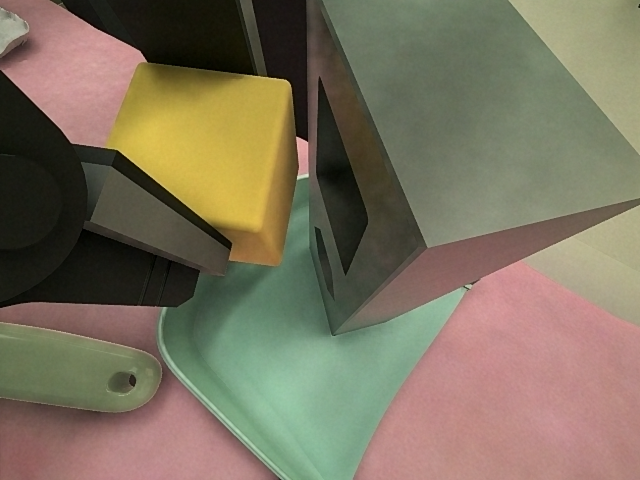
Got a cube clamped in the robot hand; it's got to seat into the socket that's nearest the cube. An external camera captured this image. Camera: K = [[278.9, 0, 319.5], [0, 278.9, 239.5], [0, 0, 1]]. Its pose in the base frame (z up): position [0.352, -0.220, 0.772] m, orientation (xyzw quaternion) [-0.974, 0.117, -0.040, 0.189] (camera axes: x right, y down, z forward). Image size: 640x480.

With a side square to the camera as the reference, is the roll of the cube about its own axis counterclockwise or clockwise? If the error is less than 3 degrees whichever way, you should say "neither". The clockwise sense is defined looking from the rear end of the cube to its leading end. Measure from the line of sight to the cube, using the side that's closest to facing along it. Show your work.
Across its leading end, its midline runs from [272, 254] to [297, 132]
Square to the camera, that would run from [278, 254] to [294, 118]
So it's rolled about 25° counterclockwise
So: Counterclockwise

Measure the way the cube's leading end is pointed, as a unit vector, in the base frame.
[0.92, -0.38, 0.00]

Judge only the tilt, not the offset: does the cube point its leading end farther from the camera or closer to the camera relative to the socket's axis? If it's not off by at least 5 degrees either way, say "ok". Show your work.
If it were straight, the cube would be seen about 88° from end-on
It's seen about 100° from end-on
Its rear end leans 100 - 88 = 12° farther from the camera, so its leading end points closer to the camera
So: Closer

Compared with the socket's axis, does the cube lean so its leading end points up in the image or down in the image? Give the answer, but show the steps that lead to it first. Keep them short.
Leading end at [286, 189]
30 mm back along its center line: [162, 171]
If it were straight, that would be at [154, 214]
The difference has a component of 44.1 px up in the image
At about 4.49 px/mm, that's 44.1 / 4.49 = 9.8 mm
Its rear end leans asin(9.8 / 30) = 19° that way, so its leading end points down in the image
So: Down

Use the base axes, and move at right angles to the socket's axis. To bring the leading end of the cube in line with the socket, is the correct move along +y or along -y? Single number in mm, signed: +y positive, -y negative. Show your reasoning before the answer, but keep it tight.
Move down in the image ≈ 2.4 mm, along [0.00, -0.85, -0.53]
Move farther from the camera ≈ -0.4 mm, along [0.00, 0.53, -0.85]
y: 2.4 × -0.85 + -0.4 × 0.53 = -2.3 mm
So: -2.3

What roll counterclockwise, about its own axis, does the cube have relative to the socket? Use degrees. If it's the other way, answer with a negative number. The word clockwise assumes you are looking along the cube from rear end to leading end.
-7

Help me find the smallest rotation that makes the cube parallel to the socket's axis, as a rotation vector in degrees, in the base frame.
[0, 0, 23]
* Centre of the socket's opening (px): [333, 190]
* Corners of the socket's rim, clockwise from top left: [318, 72], [370, 218], [345, 277], [315, 175]
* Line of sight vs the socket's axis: 78 degrees
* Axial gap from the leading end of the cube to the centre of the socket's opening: 11.2 mm
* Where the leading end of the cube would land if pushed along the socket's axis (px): [331, 180]
